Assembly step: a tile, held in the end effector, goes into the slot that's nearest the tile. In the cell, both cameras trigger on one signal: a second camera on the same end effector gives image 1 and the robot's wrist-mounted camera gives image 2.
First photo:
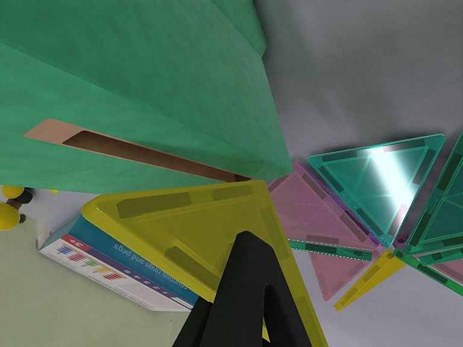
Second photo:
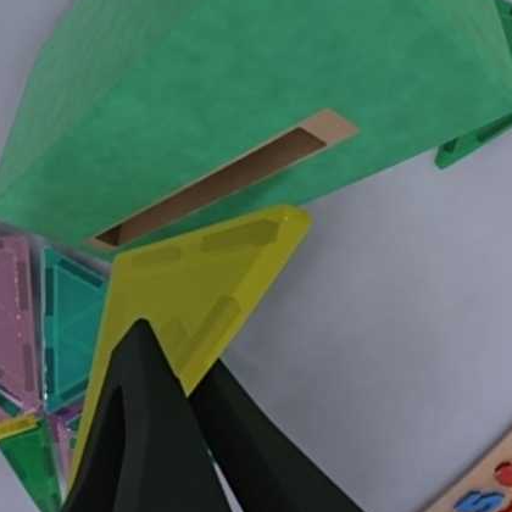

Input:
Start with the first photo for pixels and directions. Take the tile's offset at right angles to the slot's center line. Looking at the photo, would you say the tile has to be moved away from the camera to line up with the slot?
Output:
Yes
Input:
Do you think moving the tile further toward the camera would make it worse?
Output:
Yes
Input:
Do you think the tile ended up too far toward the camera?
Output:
Yes
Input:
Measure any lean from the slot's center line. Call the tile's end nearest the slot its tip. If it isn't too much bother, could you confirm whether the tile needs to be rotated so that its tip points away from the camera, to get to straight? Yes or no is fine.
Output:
Yes
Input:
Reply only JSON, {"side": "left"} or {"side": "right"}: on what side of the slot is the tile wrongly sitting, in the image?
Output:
{"side": "right"}
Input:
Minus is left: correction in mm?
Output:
-2.8 mm
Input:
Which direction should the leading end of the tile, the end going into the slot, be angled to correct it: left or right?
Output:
right
